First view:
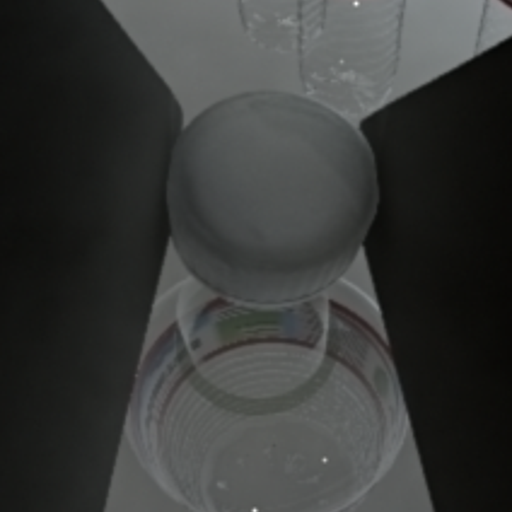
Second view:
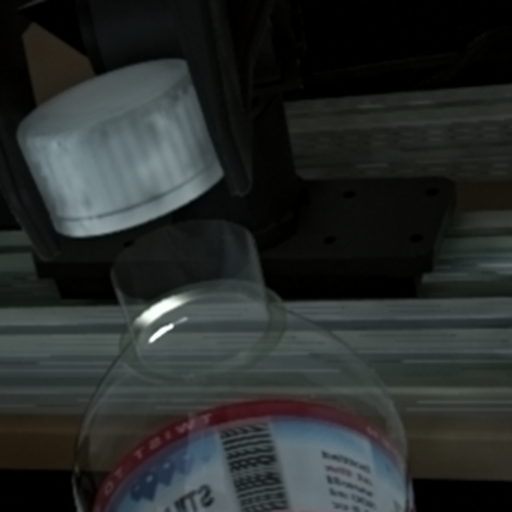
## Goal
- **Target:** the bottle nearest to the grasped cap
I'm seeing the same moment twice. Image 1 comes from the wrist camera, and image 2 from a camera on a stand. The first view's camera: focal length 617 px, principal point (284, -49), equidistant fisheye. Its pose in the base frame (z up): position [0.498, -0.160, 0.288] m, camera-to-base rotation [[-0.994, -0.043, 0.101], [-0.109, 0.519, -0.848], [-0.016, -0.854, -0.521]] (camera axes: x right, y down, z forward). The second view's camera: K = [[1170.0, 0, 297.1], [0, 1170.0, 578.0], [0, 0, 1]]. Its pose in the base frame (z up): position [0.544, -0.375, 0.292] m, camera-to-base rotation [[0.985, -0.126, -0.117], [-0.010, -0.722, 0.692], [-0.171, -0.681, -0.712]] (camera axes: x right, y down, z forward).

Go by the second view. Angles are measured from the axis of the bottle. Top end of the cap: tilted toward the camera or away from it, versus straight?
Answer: Away

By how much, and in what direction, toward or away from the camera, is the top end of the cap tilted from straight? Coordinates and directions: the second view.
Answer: 9° away from the camera

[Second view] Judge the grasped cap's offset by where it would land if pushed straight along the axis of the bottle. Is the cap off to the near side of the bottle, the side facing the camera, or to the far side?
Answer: near

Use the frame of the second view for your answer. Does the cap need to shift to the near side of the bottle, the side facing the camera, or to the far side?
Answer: far

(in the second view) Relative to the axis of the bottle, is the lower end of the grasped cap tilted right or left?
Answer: Right
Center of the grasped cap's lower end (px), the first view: (266, 217)
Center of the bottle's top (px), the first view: (256, 337)
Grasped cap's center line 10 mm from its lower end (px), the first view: (271, 186)
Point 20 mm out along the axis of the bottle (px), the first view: (250, 288)
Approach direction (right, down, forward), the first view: [0.02, 0.85, 0.52]
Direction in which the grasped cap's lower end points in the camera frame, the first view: [-0.10, 0.76, 0.64]
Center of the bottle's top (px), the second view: (201, 326)
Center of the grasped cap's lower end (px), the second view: (141, 190)
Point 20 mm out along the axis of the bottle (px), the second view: (172, 222)
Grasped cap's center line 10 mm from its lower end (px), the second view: (115, 125)
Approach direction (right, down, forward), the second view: [0.17, 0.68, 0.71]
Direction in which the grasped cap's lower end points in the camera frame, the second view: [0.30, 0.75, 0.59]
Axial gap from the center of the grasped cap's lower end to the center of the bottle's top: 30 mm
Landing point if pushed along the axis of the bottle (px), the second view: (188, 352)
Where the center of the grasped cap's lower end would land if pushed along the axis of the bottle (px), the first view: (272, 304)

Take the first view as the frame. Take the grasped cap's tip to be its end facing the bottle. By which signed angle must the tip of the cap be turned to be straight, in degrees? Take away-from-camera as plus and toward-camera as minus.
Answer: -9°

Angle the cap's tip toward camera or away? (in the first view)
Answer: toward
